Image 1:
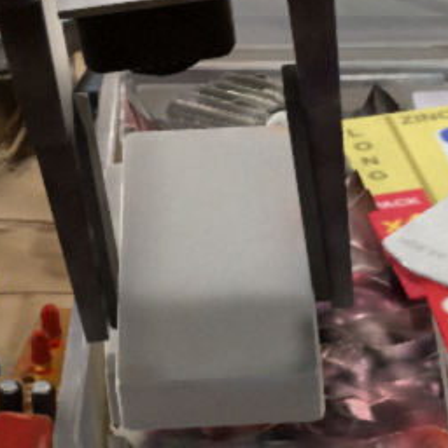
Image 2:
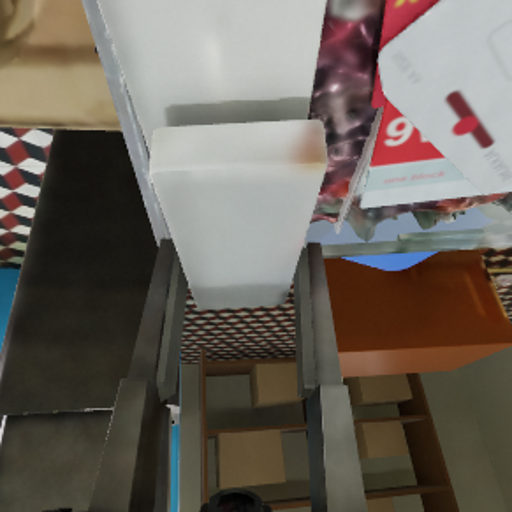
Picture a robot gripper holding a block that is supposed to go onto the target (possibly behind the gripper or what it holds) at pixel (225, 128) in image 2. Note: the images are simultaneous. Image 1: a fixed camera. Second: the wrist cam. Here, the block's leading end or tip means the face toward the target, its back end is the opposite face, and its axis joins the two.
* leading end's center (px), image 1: x=219, y=288
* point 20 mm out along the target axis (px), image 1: x=202, y=164
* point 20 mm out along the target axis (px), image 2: x=230, y=192
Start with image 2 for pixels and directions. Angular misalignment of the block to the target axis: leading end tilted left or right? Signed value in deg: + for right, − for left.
0.5
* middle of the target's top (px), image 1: x=206, y=253
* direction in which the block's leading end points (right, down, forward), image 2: [-0.07, -0.91, 0.42]
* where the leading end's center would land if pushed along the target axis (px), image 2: x=238, y=204
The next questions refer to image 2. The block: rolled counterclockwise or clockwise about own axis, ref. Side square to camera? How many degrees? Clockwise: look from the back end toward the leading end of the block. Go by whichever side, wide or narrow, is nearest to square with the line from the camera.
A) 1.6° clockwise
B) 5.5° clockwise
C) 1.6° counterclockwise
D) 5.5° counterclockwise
A
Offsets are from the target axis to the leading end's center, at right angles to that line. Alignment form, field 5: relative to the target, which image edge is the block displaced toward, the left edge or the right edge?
Right edge
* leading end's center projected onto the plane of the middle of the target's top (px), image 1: x=221, y=332
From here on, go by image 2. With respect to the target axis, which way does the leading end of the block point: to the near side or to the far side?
near side
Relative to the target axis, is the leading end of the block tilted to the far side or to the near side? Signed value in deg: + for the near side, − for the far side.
3.5
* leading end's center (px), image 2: x=240, y=230
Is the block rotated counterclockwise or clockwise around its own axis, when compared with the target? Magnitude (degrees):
1.2° clockwise
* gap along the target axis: 9.7 mm
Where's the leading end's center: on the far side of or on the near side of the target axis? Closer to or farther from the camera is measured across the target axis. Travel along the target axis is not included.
far side
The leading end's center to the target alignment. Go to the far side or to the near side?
near side
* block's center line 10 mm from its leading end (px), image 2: x=242, y=259
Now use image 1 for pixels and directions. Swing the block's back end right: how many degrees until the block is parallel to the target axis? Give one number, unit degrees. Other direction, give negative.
0.4
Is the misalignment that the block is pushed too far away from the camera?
No
